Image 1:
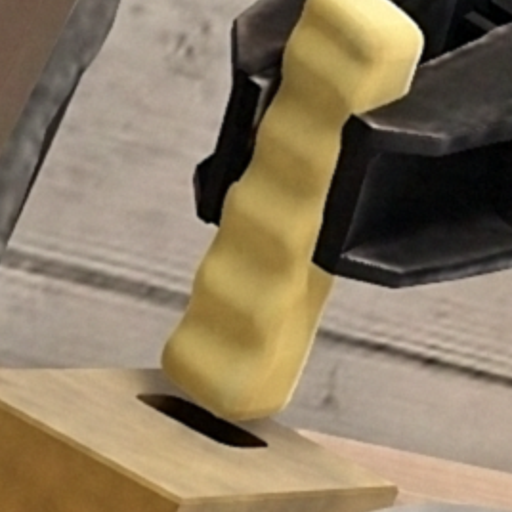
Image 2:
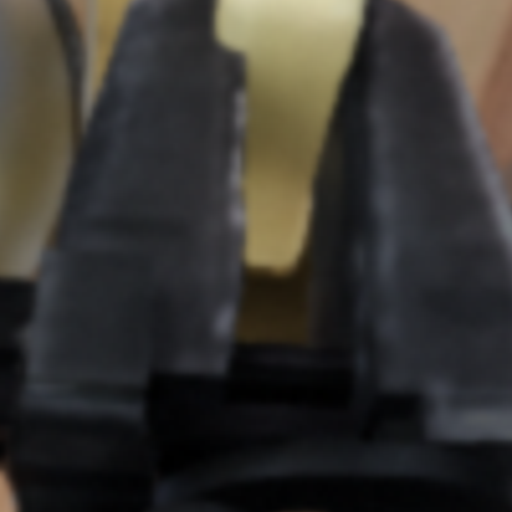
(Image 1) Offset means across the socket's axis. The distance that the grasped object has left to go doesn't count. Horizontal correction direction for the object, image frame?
left
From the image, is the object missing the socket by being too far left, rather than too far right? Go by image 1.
No
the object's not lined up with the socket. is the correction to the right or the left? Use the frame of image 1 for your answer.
to the left
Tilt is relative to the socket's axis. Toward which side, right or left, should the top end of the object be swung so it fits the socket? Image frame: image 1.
right
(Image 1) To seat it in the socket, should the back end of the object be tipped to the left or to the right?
right
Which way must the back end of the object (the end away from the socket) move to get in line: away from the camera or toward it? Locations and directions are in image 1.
Away from the camera
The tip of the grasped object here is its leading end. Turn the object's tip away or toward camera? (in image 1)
toward
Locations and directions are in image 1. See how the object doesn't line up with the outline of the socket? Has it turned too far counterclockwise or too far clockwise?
clockwise
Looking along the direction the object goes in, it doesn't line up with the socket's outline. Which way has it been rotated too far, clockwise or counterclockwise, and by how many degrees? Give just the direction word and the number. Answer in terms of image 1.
clockwise 10
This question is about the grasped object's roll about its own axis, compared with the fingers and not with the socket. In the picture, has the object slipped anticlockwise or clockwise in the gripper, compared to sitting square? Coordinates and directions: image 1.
clockwise
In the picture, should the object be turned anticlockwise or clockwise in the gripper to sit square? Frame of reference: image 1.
anticlockwise
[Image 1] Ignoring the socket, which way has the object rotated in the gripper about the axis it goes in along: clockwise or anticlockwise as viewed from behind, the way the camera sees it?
clockwise
